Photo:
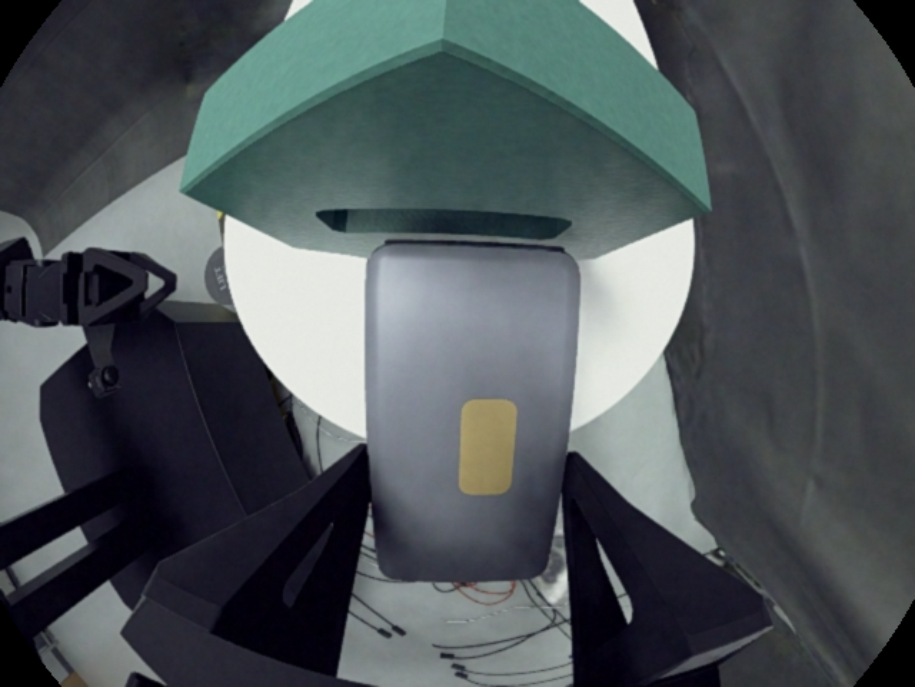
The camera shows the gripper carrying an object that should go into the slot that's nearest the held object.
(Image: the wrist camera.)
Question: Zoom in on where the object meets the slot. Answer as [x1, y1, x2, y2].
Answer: [280, 157, 810, 687]
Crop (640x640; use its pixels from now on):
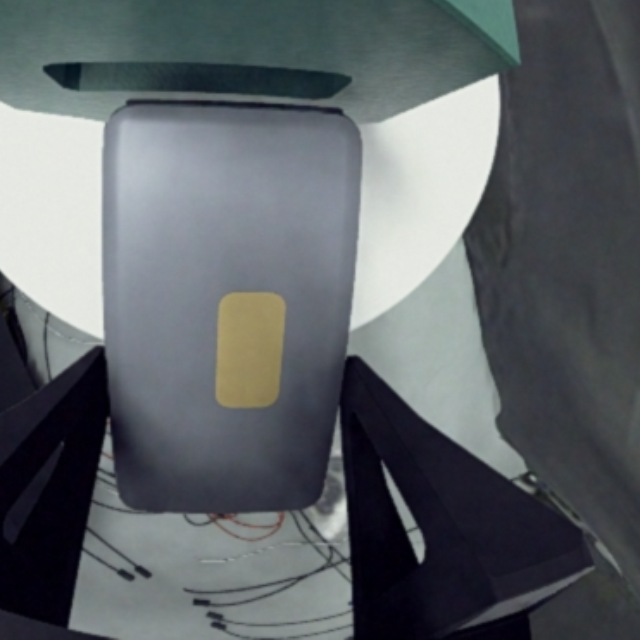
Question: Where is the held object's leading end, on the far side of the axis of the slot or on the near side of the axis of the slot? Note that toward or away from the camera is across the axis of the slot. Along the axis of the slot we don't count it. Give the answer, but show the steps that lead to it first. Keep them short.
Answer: Leading end at (234, 105), slot at (196, 79)
Gap along the axis ≈ 3.5 mm
Pushed straight in, it lands at (234, 91)
Its miss has a component of 10.9 px to the far side
Scale that way ≈ 1.09 px/mm
Offset = 10.9 / 1.09 = 10.0 mm
So: far side
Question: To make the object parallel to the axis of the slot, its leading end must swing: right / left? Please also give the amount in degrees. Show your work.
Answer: Leading end at (234, 105)
50 mm back along its center line: (228, 302)
If it were straight, that would be at (226, 306)
The difference has a component of 1.8 px right
At about 3.92 px/mm, that's 1.8 / 3.92 = 0.5 mm
Its back end leans asin(0.5 / 50) = 1° that way, so its leading end points left
So: 1° right
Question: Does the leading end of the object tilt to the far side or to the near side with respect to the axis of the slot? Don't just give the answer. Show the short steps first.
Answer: If it were straight, the object would be seen about 77° from end-on
It's seen about 81° from end-on
Its back end leans 81 - 77 = 4° to the far side, so its leading end points to the near side
So: near side
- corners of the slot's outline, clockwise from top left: (34, 64), (359, 75), (327, 101), (67, 91)
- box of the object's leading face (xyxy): [122, 98, 347, 115]
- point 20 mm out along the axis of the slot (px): (193, 166)
